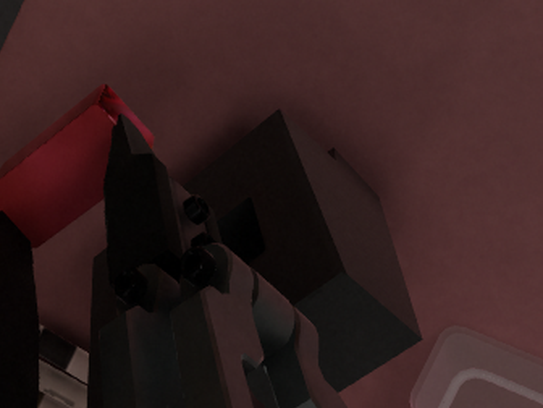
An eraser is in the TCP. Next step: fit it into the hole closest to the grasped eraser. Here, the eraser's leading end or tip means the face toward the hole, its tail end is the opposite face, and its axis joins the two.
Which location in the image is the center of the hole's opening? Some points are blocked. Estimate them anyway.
(194, 269)
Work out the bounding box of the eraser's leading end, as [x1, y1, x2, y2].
[33, 137, 157, 252]
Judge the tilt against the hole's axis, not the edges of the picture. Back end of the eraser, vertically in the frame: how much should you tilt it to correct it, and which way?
9°, down
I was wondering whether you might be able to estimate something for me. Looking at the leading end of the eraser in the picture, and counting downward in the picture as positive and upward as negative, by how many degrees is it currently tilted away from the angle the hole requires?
+9°
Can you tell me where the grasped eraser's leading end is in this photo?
(96, 194)
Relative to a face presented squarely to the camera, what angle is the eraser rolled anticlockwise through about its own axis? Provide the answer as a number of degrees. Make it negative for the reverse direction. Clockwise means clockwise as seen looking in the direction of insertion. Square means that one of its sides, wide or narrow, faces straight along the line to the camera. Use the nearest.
-27
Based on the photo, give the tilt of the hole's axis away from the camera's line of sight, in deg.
57
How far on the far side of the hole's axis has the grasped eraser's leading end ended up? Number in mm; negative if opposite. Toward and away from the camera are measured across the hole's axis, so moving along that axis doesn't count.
3.0
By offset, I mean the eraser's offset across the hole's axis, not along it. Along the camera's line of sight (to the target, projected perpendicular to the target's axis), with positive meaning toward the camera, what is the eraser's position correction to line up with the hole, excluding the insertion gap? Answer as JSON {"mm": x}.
{"mm": 3.0}
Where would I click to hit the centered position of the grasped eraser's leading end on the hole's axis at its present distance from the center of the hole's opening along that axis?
(101, 195)
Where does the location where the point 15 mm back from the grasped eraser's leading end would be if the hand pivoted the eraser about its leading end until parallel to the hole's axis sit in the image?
(53, 160)
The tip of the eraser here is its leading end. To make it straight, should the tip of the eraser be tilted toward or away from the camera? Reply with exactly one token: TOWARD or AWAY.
AWAY
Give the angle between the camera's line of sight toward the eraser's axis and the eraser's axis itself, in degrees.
75
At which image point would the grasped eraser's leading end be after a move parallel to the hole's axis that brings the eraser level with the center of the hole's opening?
(187, 267)
